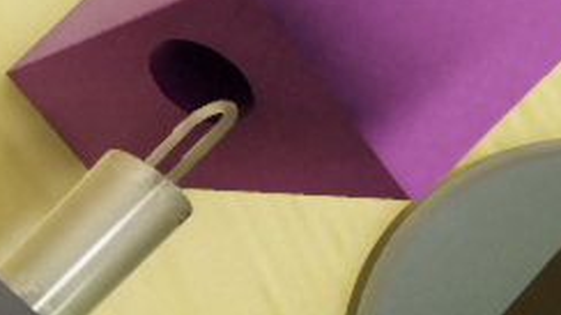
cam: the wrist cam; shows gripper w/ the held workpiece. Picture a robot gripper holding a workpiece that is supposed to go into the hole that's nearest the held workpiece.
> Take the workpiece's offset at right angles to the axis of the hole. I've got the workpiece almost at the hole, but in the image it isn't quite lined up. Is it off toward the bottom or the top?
bottom

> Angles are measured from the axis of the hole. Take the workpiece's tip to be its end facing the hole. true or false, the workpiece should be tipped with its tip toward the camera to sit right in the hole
false

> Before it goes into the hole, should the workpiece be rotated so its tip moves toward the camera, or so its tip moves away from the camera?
It should be rotated so its tip moves away from the camera.

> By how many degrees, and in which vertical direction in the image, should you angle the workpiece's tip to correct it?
2° down

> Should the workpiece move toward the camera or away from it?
away

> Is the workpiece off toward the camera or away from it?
toward
